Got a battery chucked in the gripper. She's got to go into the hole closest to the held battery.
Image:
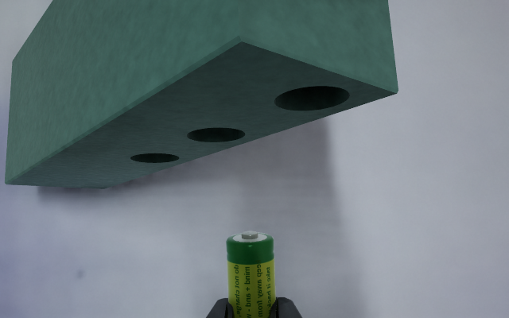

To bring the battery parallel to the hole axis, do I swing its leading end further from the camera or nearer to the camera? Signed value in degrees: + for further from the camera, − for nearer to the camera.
15
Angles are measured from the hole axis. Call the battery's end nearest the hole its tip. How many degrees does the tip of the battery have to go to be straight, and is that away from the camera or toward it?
15°, away from the camera
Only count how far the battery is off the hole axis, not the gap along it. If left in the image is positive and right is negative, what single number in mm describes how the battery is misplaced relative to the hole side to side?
-6.5 mm
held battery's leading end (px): [249, 232]
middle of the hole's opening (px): [216, 135]
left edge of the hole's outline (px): [186, 136]
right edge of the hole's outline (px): [245, 134]
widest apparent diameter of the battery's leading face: 48 px
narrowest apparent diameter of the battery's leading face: 11 px
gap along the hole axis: 21.8 mm
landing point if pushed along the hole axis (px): [245, 133]
